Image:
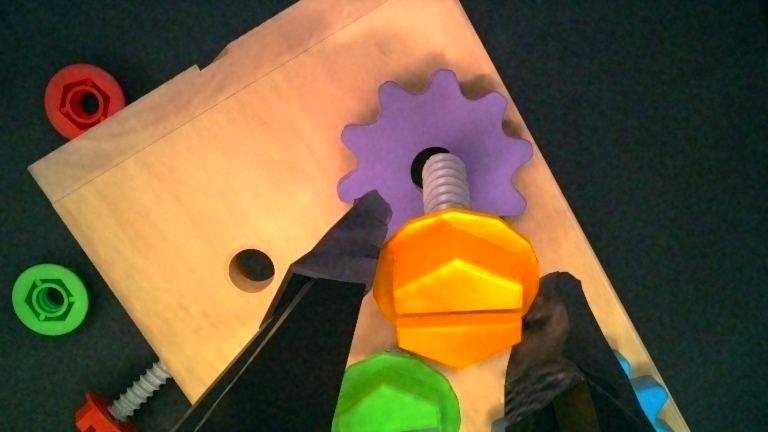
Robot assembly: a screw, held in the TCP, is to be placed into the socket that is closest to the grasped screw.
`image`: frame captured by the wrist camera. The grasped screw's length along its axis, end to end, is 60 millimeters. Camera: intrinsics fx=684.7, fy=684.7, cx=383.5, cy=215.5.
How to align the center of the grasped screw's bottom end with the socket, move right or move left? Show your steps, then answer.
Leading end at (444, 170), socket at (435, 171)
Gap along the axis ≈ 4.4 mm
Pushed straight in, it lands at (442, 168)
Its miss has a component of 6.8 px right
Scale that way ≈ 3.7 px/mm
Offset = 6.8 / 3.7 = 1.8 mm
Answer: Left

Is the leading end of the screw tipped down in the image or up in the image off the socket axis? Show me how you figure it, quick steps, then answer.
Leading end at (444, 170)
50 mm back along its center line: (456, 289)
If it were straight, that would be at (475, 204)
The difference has a component of 89.7 px down in the image
At about 4.95 px/mm, that's 89.7 / 4.95 = 18.1 mm
Its rear end leans asin(18.1 / 50) = 21° that way, so its leading end points up in the image
Answer: Up

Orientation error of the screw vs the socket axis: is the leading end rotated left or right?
Right

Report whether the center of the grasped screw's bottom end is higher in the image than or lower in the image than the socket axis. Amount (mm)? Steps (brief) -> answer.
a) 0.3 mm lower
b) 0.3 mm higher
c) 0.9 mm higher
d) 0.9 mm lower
Leading end at (444, 170), socket at (435, 171)
Gap along the axis ≈ 4.4 mm
Pushed straight in, it lands at (442, 168)
Its miss has a component of 3.2 px up in the image
Scale that way ≈ 3.69 px/mm
Offset = 3.2 / 3.69 = 0.9 mm
Answer: c

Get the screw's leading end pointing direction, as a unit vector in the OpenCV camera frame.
[0.03, -0.54, 0.84]

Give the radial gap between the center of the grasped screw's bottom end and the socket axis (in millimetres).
2.0
